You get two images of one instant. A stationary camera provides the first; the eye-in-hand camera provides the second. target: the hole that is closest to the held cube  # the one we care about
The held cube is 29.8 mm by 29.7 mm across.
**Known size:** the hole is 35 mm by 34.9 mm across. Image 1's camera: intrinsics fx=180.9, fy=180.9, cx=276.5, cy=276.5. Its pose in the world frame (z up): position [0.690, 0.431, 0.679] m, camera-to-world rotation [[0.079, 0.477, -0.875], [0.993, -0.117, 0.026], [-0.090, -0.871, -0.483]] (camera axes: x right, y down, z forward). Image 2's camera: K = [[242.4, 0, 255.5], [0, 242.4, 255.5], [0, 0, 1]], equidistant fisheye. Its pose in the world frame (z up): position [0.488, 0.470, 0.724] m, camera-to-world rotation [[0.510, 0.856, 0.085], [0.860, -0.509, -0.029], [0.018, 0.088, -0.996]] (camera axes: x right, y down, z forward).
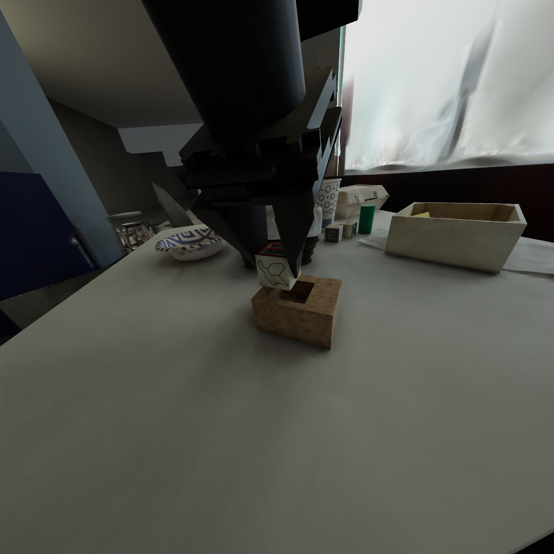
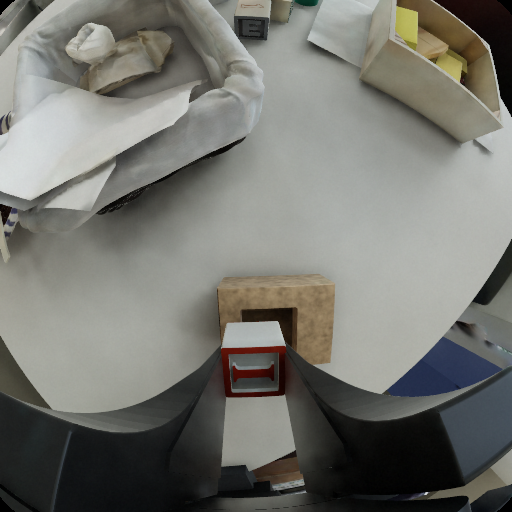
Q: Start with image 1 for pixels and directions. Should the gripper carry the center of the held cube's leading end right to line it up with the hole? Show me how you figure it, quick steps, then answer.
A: Leading end at [280, 279], hole at [292, 289]
Gap along the axis ≈ 10.2 mm
Pushed straight in, it lands at [281, 288]
Its miss has a component of 10.5 px left
Scale that way ≈ 1.05 px/mm
Offset = 10.5 / 1.05 = 10.0 mm
=> yes

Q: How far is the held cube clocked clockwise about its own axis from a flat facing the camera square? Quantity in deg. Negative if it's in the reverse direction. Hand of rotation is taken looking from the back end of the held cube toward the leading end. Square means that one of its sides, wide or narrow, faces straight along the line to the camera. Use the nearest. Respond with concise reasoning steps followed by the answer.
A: Across its leading end, its midline runs from [266, 277] to [295, 282]
Square to the camera, that would run from [264, 281] to [296, 278]
So it's rolled about 26° clockwise
=> 26

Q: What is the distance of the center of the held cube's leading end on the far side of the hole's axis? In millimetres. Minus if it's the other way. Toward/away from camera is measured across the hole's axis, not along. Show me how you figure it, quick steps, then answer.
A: Image 1: leading end at [280, 279], hole at [292, 289]
Image 2: leading end at [253, 344], hole at [269, 334]
Let g be the gap along the axis, d the offset away from image 1's camera, and s the offset to the right in image 1
s ≈ -10.0 mm
In image 1 it looks 9.8 mm out along the axis: 0.84 g + 0.55 d + 0.02 s = 9.8
In image 2 it looks 4.3 mm out along the axis: 0.41 g - 0.88 d - 0.25 s = 4.3
Solving: g = 10.1 mm, d = 2.7 mm
=> 2.7

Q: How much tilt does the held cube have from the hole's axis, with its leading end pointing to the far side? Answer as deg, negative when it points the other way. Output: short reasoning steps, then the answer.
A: If it were straight, the held cube would be seen about 60° from end-on
It's seen about 59° from end-on
Its back end leans 60 - 59 = 1° to the near side, so its leading end points to the far side
=> 1

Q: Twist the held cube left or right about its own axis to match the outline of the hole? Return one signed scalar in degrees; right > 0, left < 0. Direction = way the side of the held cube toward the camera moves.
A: 0
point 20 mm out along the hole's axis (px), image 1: [291, 270]
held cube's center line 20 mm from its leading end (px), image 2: [254, 362]
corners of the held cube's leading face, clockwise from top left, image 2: [226, 322], [278, 320], [278, 364], [229, 366]
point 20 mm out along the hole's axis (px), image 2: [272, 349]
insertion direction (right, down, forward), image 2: [-0.02, -0.09, 1.00]
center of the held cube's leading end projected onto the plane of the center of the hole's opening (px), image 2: [253, 337]
